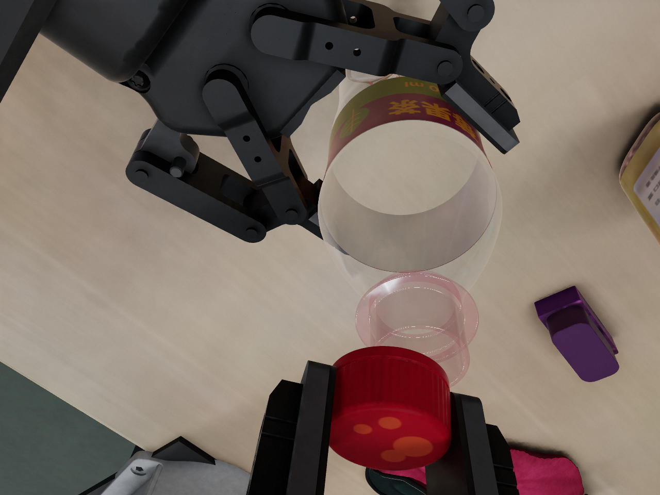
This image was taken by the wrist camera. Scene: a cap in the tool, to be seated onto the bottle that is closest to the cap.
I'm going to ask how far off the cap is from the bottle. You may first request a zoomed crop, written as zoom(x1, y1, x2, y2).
zoom(260, 235, 520, 495)
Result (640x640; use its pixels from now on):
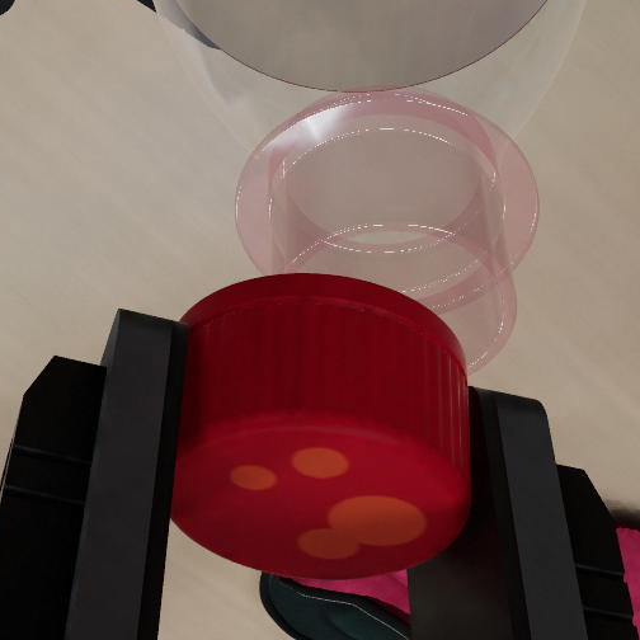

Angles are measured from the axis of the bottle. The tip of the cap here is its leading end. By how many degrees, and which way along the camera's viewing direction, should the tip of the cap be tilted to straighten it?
7° away from the camera

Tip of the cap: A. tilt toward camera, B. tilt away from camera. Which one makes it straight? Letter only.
B

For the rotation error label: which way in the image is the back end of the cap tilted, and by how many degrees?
Left, 2°

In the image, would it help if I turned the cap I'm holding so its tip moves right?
No

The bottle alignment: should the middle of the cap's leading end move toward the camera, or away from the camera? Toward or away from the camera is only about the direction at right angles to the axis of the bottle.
Toward
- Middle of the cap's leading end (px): (315, 364)
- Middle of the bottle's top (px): (392, 314)
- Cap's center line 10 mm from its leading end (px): (311, 454)
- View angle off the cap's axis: 56 deg
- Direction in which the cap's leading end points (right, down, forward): [0.11, -0.67, 0.73]
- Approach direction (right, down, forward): [0.09, -0.58, 0.81]
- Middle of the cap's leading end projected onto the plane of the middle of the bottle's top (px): (316, 323)
